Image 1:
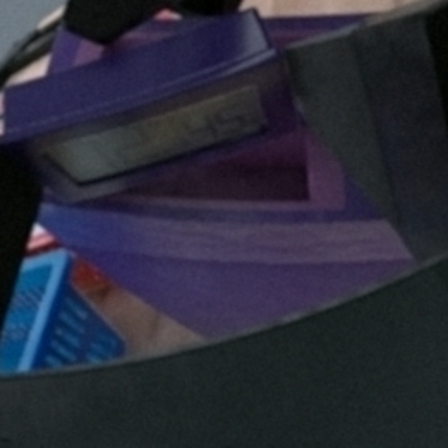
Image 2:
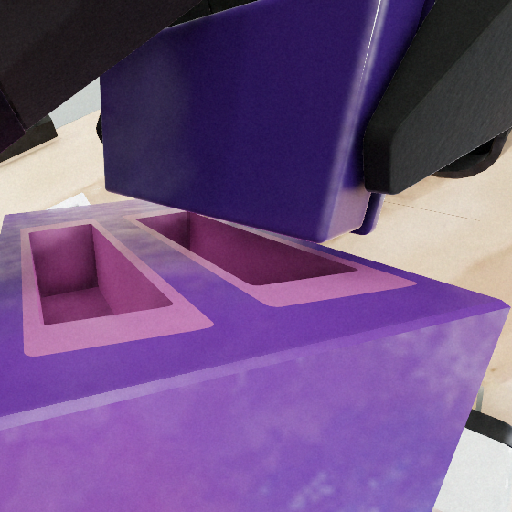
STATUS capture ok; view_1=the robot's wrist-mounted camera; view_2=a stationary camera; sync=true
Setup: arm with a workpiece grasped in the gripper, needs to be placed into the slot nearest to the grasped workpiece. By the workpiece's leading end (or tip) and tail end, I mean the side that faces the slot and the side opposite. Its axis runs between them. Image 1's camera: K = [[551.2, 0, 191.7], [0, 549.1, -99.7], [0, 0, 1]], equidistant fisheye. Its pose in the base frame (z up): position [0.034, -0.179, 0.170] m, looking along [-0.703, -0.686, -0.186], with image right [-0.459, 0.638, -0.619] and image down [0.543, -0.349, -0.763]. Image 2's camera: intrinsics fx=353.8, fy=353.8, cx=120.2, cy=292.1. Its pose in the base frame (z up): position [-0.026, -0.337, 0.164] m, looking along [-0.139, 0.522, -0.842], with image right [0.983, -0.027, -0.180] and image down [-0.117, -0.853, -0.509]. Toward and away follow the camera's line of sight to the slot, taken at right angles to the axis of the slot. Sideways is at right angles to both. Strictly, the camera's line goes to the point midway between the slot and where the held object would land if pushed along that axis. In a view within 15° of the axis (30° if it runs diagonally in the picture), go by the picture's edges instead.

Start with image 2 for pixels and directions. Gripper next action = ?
Swing the workpiece's tail end 3.3 degrees left and 3.2 degrees farther from the camera, pivoting on its leading end. Twist it 20.2 degrees clockwise, as seen from its tail end. Move the workpiece 0.10 cm right and 0.29 cm farther from the camera. Then push it straight in.
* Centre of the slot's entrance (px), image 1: (185,165)
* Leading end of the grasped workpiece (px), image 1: (173,146)
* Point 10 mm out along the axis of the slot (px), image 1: (178,148)
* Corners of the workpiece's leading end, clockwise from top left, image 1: (58,151), (279,82), (300,132), (64,203)
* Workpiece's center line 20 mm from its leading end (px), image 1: (147,106)
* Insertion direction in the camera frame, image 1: [0.17, 0.77, 0.61]
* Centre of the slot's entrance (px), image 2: (210,235)
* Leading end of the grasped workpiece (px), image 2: (206,210)
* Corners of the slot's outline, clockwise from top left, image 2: (133,218), (188,211), (360,270), (258,289)
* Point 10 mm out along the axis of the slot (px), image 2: (211,189)
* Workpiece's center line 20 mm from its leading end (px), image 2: (215,101)
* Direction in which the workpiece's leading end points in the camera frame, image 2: [0.03, 0.89, 0.45]
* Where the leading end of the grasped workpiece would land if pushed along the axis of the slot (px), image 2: (206,239)
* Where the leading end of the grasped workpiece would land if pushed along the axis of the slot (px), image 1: (178,156)
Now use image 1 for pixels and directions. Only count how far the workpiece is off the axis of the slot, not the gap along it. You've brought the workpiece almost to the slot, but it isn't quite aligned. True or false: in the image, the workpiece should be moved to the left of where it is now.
False
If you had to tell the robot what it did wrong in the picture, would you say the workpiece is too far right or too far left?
I'd say it's too far left.
